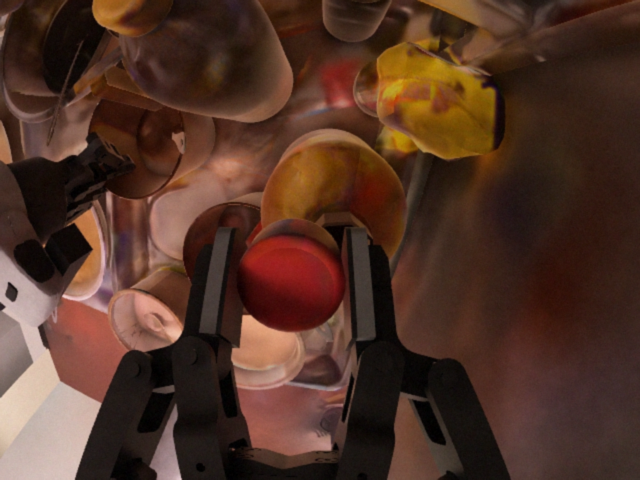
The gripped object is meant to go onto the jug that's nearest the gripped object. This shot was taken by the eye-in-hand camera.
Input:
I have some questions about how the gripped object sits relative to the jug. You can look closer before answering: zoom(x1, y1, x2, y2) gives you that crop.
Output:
zoom(180, 110, 430, 360)
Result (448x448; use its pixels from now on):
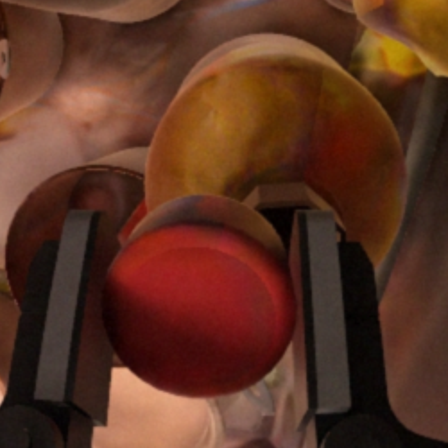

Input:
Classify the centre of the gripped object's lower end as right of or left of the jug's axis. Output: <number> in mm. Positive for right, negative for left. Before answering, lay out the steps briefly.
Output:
Leading end at (205, 274), jug at (287, 258)
Gap along the axis ≈ 13.0 mm
Pushed straight on, it lands at (209, 252)
Its miss has a component of 78.4 px left
Scale that way ≈ 4.26 px/mm
Offset = 78.4 / 4.26 = 18.4 mm
Answer: -18.4

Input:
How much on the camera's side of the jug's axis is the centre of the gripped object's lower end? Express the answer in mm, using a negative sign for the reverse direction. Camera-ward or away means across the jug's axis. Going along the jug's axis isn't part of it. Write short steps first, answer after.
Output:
Leading end at (205, 274), jug at (287, 258)
Gap along the axis ≈ 13.0 mm
Pushed straight on, it lands at (209, 252)
Its miss has a component of 4.7 px toward the camera
Scale that way ≈ 3.96 px/mm
Offset = 4.7 / 3.96 = 1.2 mm
Answer: 1.2

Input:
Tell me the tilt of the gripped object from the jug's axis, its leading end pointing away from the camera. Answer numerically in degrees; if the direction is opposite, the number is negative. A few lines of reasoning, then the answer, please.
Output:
If it were straight, the gripped object would be seen about 24° from end-on
It's seen about 22° from end-on
Its tail end leans 24 - 22 = 2° toward the camera, so its leading end points away from the camera
Answer: 2
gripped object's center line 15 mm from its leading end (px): (200, 304)
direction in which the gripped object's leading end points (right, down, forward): [-0.02, -0.30, 0.95]
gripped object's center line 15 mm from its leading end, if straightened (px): (198, 307)
